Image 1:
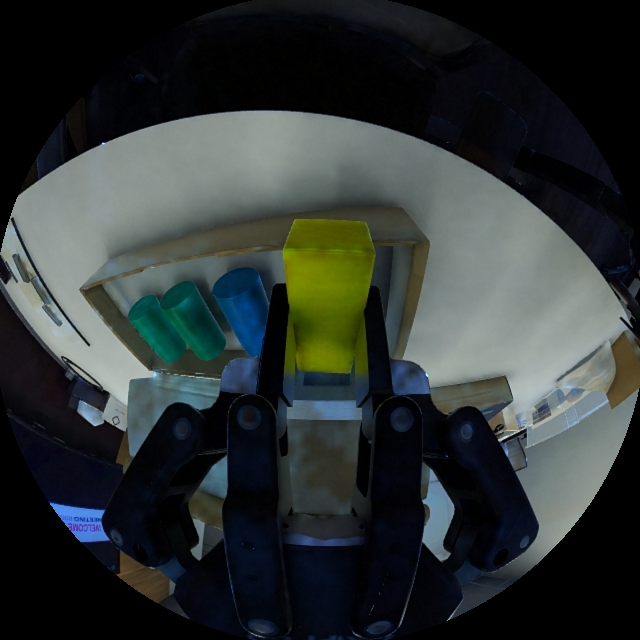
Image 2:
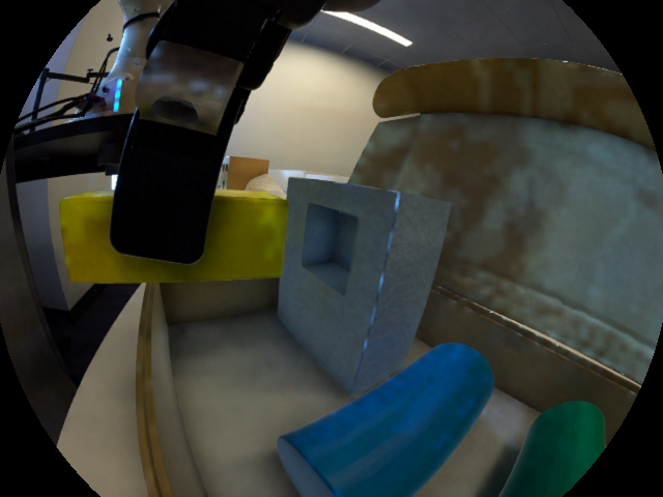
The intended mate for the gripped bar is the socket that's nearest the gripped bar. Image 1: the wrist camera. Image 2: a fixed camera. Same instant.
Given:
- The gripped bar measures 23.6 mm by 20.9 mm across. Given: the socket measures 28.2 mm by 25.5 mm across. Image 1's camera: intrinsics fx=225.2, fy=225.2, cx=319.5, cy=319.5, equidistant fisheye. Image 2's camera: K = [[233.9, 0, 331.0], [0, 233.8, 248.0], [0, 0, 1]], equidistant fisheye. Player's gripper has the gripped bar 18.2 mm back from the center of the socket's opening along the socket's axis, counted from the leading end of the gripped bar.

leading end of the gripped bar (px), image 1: (324, 353)
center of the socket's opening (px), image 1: (324, 364)
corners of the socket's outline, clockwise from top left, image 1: (301, 346), (350, 345), (351, 385), (297, 385)
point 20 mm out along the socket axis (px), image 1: (321, 342)
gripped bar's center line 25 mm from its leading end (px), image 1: (326, 317)
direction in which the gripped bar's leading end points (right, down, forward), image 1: [-0.01, 0.67, 0.74]
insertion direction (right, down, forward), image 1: [0.10, 0.68, 0.73]
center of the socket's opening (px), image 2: (324, 245)
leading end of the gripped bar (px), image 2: (273, 230)
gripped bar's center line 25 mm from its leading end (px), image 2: (189, 229)
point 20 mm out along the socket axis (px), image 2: (269, 248)
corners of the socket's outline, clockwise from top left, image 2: (308, 201), (358, 216), (345, 297), (301, 265)
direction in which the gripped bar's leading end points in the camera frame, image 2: [0.86, -0.01, 0.51]
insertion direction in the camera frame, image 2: [0.80, -0.06, 0.60]
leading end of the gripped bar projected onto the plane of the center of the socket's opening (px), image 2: (323, 229)
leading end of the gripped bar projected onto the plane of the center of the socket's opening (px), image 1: (327, 373)

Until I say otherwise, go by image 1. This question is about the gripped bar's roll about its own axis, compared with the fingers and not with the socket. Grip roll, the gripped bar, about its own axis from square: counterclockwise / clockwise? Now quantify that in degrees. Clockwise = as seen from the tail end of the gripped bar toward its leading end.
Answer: 2° clockwise

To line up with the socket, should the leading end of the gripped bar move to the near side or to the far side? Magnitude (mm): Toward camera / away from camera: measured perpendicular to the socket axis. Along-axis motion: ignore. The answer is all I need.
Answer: 5.4 mm to the far side

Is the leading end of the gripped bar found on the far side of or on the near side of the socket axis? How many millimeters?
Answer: 5.4 mm to the near side

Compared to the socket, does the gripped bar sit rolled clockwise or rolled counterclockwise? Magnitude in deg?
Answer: 0°

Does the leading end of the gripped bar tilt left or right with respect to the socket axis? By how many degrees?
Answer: 6° left

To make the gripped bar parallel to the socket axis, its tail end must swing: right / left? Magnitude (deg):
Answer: 6° left

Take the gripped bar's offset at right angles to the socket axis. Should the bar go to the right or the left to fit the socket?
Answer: It should go to the left.

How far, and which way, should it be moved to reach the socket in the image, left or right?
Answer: 0.9 mm left

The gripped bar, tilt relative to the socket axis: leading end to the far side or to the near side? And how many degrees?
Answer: 2° to the far side

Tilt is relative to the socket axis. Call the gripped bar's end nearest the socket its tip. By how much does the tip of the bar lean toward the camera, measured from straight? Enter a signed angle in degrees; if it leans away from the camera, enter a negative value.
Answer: -2°

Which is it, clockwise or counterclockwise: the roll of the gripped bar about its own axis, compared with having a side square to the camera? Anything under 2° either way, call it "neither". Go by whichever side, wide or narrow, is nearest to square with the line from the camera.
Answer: neither
